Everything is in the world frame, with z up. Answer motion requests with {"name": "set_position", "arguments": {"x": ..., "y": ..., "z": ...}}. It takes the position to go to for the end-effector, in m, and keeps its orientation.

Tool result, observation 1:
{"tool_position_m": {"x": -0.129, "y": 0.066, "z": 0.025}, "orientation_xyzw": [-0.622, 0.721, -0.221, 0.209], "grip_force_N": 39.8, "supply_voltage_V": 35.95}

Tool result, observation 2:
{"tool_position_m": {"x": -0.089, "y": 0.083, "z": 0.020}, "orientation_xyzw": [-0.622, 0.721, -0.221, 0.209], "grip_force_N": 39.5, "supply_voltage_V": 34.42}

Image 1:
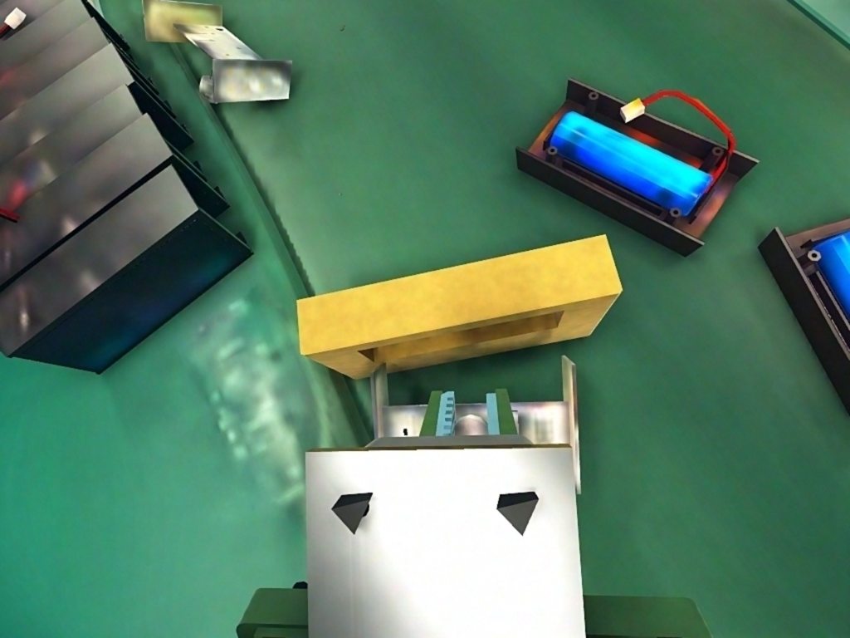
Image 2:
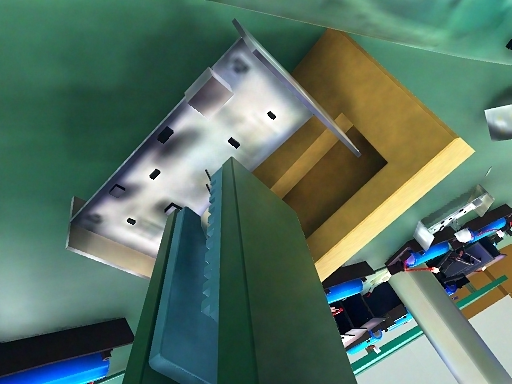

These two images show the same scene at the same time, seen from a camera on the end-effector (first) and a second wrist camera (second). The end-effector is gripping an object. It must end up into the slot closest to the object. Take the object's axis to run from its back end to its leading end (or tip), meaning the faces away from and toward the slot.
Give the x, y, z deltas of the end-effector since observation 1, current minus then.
{"x": 0.040, "y": 0.017, "z": -0.005}

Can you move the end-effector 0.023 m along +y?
{"name": "set_position", "arguments": {"x": -0.089, "y": 0.106, "z": 0.020}}
